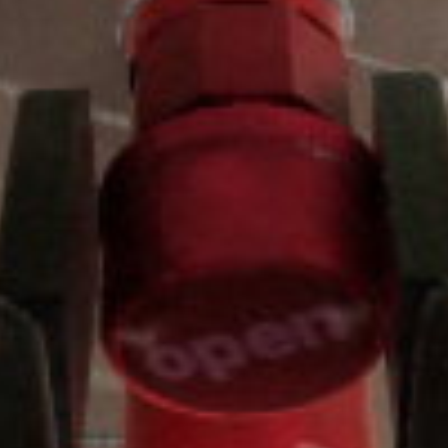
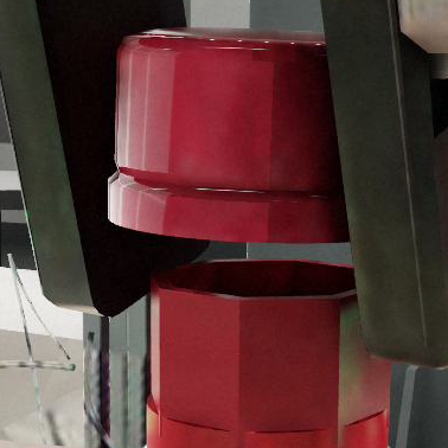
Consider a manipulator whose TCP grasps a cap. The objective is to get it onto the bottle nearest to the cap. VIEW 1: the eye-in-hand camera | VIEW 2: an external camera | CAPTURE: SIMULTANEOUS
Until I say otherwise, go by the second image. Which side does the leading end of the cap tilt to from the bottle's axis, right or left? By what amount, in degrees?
left, 1 degree

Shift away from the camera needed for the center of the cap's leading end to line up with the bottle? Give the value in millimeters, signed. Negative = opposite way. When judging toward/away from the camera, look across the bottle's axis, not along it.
+1.5

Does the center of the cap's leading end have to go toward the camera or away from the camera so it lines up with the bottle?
away
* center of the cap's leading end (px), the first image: [243, 197]
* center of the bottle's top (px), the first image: [242, 163]
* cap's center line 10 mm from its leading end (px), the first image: [245, 280]
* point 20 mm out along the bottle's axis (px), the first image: [250, 326]
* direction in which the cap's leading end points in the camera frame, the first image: [-0.06, -0.67, 0.74]
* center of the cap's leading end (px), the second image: [262, 220]
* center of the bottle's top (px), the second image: [270, 277]
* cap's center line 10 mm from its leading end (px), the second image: [265, 116]
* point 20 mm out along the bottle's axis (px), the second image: [272, 70]
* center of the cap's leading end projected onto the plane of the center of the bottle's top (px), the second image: [261, 280]
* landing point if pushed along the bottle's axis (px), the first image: [241, 153]
